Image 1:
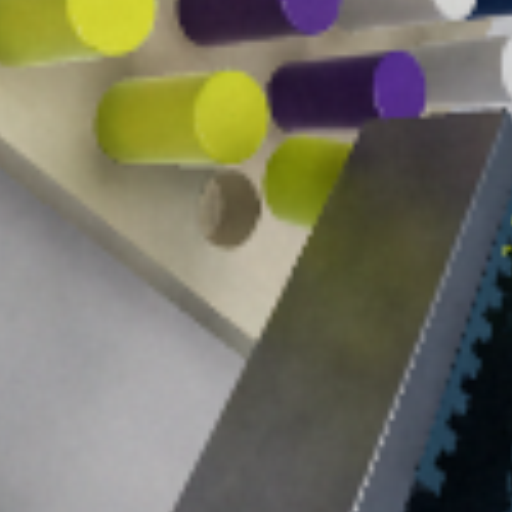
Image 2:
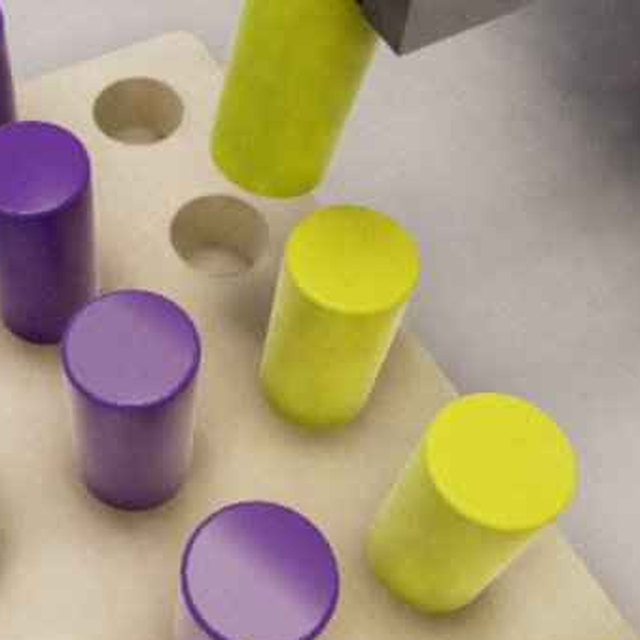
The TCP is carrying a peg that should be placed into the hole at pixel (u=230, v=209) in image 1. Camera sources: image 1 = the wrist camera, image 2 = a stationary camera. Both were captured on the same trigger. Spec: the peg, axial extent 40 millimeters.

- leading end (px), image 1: (298, 180)
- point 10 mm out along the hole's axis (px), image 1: (264, 211)
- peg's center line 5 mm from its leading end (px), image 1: (316, 184)
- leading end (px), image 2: (269, 154)
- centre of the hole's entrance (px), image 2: (219, 232)
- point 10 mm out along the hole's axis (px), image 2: (223, 189)
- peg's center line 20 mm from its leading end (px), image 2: (313, 12)
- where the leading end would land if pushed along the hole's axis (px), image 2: (248, 283)
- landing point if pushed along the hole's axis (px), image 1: (198, 177)
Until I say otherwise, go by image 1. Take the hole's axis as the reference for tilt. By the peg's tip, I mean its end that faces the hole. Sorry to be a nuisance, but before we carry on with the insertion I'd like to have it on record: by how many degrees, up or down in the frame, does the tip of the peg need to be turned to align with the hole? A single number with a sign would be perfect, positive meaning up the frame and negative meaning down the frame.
-7°
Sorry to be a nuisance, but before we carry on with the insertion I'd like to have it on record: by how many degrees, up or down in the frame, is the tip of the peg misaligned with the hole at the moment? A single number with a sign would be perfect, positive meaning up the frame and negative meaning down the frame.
+7°
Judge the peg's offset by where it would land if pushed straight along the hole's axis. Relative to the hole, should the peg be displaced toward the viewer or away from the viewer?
Away from the viewer
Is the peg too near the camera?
Yes
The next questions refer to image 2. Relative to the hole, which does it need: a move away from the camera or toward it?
away
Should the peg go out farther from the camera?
Yes
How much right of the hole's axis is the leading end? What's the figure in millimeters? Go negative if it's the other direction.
5.0
